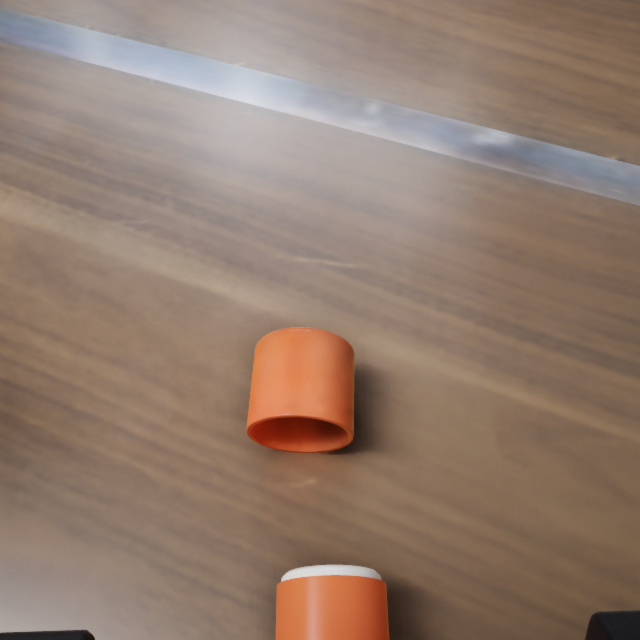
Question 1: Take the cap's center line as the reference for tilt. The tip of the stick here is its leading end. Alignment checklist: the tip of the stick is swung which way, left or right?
left
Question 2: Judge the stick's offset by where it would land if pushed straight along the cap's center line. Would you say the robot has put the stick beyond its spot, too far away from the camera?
No
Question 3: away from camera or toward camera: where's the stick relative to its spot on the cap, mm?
toward camera, 1.1 mm
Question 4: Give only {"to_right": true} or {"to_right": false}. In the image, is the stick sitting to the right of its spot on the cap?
{"to_right": true}
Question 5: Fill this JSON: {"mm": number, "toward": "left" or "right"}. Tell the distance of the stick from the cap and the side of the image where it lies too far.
{"mm": 9.1, "toward": "right"}
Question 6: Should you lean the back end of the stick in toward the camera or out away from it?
away
